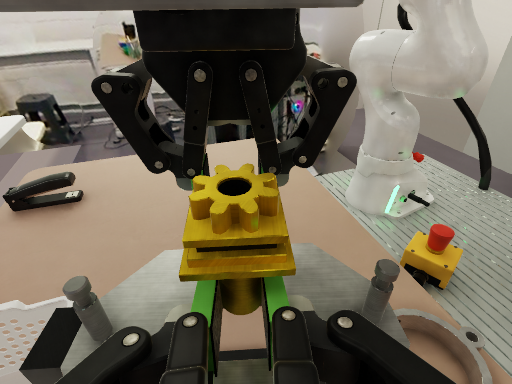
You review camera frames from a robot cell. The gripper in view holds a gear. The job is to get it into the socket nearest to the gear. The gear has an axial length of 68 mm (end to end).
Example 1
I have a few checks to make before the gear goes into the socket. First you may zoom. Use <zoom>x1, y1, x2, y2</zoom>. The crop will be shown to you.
<zoom>70, 84, 370, 384</zoom>
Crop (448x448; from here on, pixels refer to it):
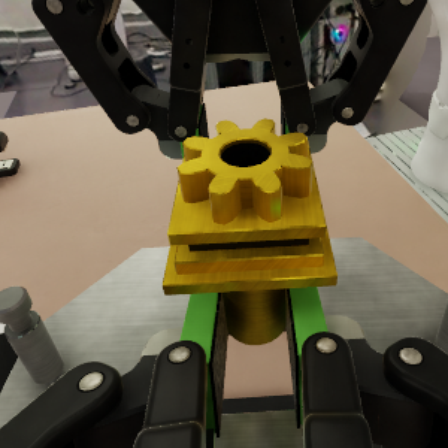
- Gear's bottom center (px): (256, 315)
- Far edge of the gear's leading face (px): (254, 289)
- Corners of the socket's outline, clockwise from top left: (204, 314), (299, 309), (311, 408), (193, 415)
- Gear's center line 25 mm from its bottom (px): (253, 267)
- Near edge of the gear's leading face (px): (259, 345)
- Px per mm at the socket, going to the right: 2.9
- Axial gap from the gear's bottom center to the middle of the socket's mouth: 13 mm
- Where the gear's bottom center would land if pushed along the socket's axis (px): (258, 339)
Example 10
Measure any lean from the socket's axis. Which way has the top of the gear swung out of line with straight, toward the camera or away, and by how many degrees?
Toward the camera, 3°
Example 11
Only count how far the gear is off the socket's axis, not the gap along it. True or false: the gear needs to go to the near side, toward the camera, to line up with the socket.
True
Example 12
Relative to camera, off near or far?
Far
